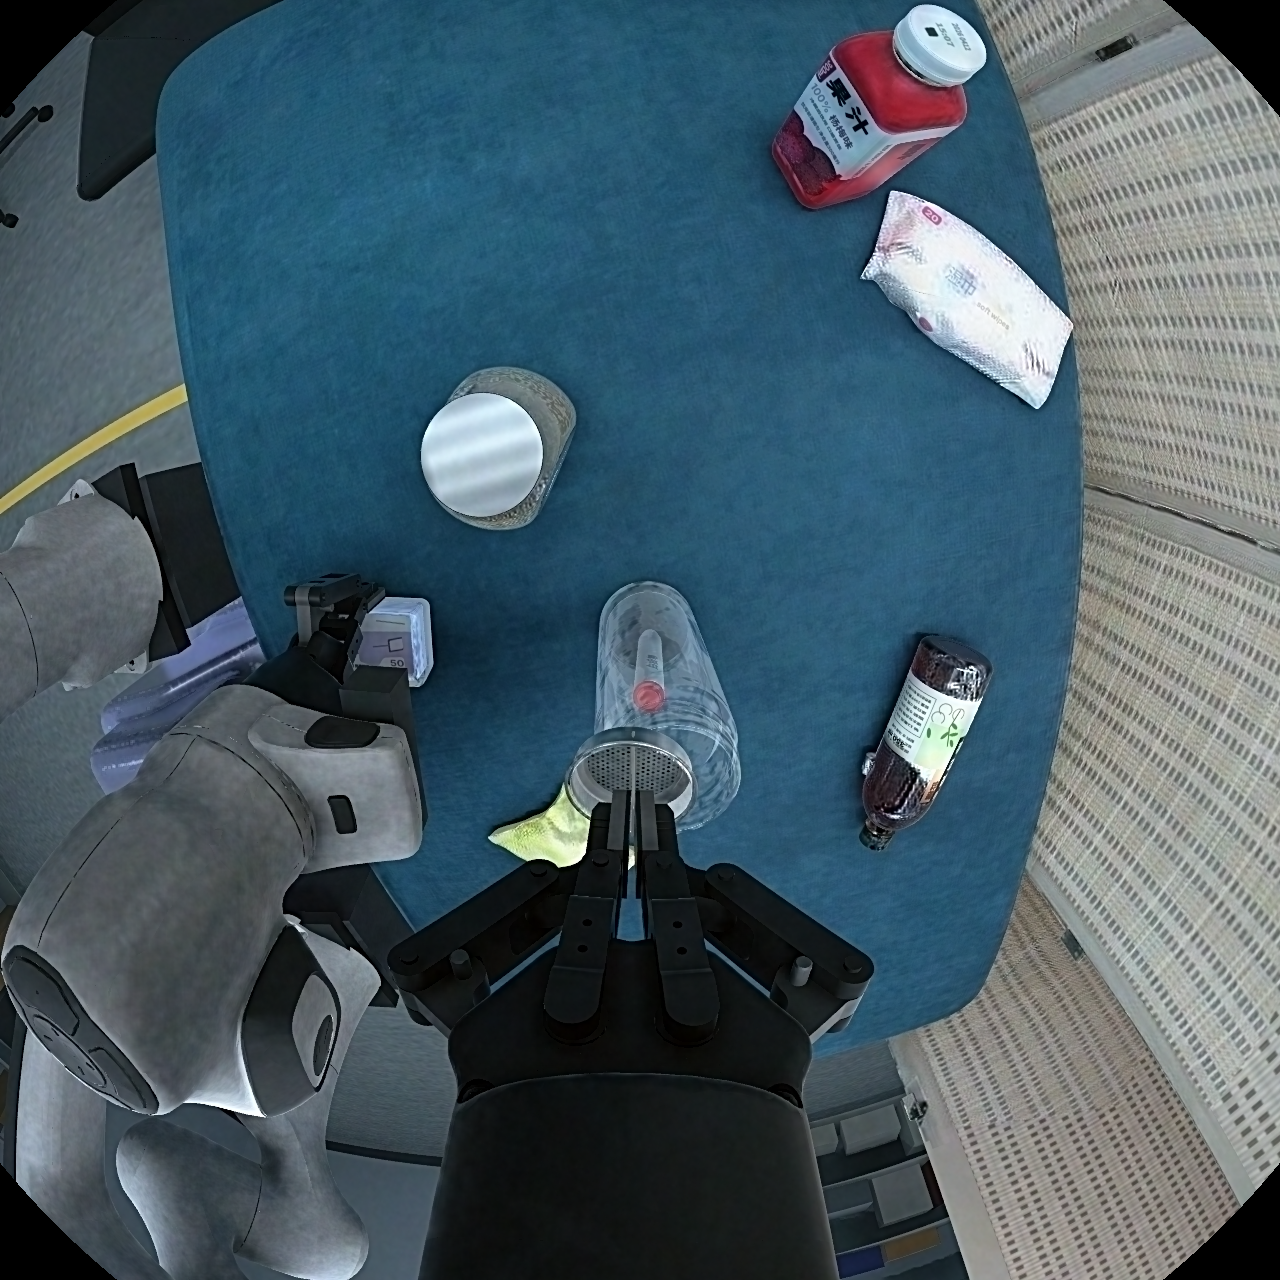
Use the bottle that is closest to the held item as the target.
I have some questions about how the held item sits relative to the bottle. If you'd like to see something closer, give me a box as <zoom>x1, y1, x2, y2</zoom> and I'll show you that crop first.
<zoom>360, 570, 760, 970</zoom>
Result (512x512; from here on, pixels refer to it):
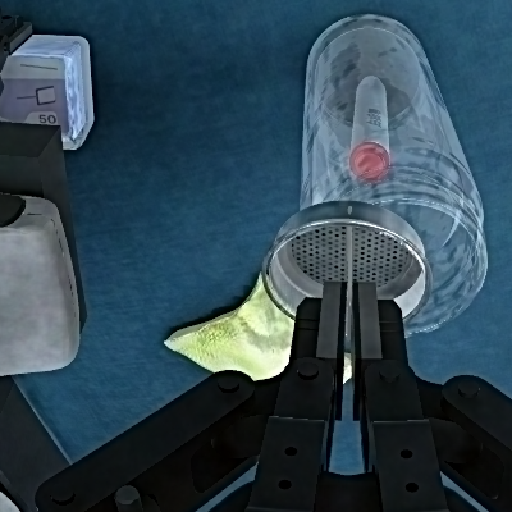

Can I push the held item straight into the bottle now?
No. Tilt the held item's tail end 7° to the right and 9° toward the viewer, pivoting on its leading end. Shift the held item 14.9 mm to the right and 15.5 mm away from the viewer. Then guide it straight in.
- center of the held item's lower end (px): (349, 251)
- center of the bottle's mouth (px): (399, 273)
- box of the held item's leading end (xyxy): [279, 197, 420, 298]
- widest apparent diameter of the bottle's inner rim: 163 px
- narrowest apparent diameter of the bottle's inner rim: 126 px
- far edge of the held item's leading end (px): (357, 298)
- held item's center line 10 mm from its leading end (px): (347, 274)
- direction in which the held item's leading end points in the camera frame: [0.06, -0.53, 0.85]
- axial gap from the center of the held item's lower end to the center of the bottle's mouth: 6.2 mm
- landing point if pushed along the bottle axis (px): (348, 240)
